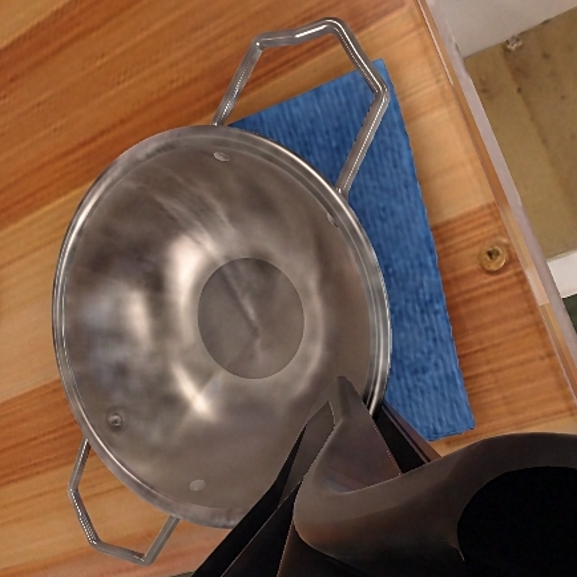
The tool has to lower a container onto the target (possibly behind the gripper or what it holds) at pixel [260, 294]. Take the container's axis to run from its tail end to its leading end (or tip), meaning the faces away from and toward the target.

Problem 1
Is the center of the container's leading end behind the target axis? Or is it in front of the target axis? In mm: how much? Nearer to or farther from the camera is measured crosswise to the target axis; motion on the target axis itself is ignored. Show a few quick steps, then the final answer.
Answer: Leading end at (248,318), target at (260,294)
Gap along the axis ≈ 10.3 mm
Pushed straight on, it lands at (260,316)
Its miss has a component of 3.4 px away from the viewer
Scale that way ≈ 3.1 px/mm
Offset = 3.4 / 3.1 = 1.1 mm
Answer: Behind, 1.1 mm
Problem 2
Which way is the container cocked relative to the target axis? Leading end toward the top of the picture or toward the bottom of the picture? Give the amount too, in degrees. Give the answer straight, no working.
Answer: Up, 1°
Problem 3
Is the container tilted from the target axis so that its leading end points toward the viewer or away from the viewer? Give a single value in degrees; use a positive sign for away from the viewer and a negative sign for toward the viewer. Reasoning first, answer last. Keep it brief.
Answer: Leading end at (248,318)
30 mm back along its center line: (188,332)
If it were straight, that would be at (205,327)
The difference has a component of 18.3 px away from the viewer
At about 3.79 px/mm, that's 18.3 / 3.79 = 4.8 mm
Its tail end leans asin(4.8 / 30) = 9° that way, so its leading end points toward the viewer
Answer: -9
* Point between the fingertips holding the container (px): (347,392)
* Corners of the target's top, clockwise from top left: (80,176), (387,54), (486,441), (157,490)
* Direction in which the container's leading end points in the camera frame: [0.48, -0.11, 0.87]
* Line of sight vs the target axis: 19°
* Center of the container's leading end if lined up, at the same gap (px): (249,295)
